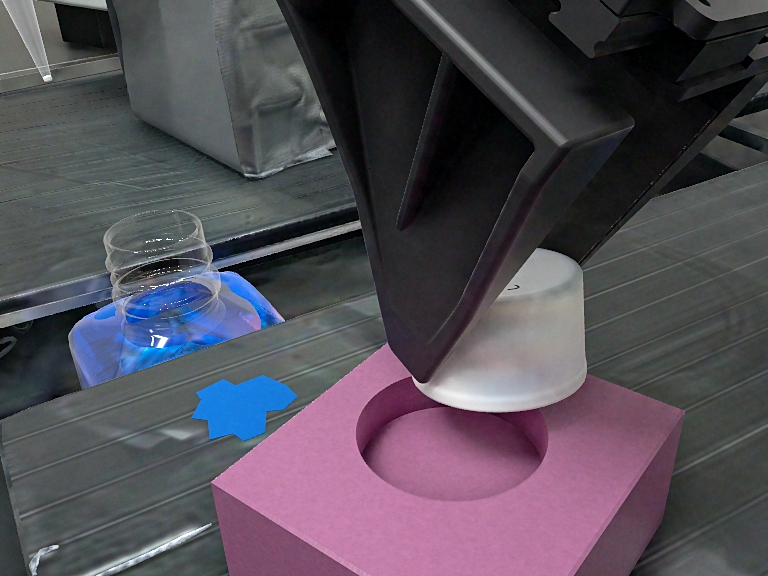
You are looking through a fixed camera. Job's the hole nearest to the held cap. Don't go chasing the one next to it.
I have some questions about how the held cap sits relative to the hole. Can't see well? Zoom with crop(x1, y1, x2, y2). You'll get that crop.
crop(310, 166, 720, 576)
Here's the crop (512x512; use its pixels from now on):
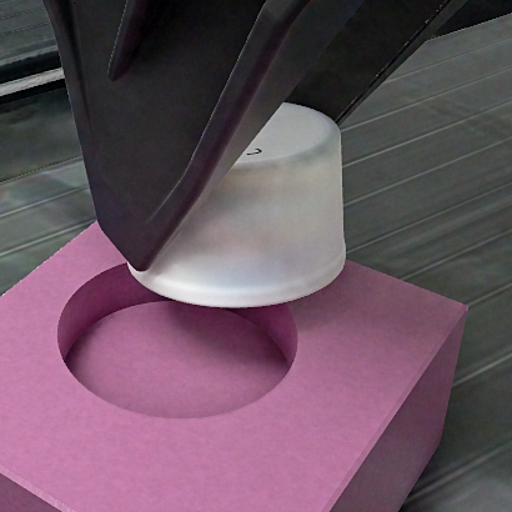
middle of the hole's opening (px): (176, 329)
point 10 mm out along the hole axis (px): (177, 285)
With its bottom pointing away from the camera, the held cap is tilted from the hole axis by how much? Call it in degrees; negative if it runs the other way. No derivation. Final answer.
-12
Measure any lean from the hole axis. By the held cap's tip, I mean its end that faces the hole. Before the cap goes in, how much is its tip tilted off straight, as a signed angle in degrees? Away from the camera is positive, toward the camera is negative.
-12°
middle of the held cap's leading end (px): (234, 256)
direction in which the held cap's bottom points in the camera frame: [0.08, 0.94, 0.34]
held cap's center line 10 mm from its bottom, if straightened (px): (236, 213)
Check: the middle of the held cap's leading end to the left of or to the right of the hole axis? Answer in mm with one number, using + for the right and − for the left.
10.2
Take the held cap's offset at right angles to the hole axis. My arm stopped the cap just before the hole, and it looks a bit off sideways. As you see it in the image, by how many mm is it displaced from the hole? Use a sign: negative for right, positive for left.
-10.2 mm
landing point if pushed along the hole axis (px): (233, 276)
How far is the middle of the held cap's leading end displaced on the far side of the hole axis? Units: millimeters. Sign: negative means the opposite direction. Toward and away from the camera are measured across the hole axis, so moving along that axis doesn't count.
15.8
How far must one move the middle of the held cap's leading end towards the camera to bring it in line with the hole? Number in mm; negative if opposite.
15.8
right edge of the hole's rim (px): (297, 335)
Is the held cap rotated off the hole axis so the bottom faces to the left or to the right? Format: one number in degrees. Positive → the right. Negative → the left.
4
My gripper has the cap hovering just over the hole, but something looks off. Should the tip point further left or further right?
Further left.
